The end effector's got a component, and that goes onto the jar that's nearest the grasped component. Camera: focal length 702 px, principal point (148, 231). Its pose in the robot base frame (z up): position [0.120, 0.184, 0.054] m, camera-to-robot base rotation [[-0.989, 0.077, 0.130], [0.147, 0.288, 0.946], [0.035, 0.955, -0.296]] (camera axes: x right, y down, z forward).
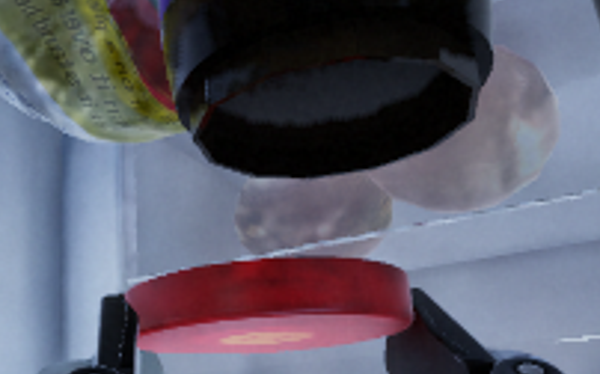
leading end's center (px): (261, 290)
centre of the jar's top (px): (330, 129)
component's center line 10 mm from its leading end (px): (265, 334)
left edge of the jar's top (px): (193, 146)
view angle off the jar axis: 66°
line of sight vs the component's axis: 79°
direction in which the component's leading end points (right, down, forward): [-0.04, -0.96, 0.28]
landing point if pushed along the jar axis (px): (252, 177)
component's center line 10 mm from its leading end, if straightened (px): (265, 333)
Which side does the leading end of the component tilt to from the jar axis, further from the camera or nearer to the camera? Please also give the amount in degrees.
1° nearer
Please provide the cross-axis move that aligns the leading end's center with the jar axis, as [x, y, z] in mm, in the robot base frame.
[-16.4, -23.7, 0.0]
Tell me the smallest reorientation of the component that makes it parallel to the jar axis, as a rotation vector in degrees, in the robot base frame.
[1, 0, 0]
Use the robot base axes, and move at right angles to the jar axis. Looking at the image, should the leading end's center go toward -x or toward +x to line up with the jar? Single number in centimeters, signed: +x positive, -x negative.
-1.64
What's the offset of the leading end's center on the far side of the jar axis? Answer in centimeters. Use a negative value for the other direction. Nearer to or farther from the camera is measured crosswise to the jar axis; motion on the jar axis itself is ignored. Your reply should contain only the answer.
2.23
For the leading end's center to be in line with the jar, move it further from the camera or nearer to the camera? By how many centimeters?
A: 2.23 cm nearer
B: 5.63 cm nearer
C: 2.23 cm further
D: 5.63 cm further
A
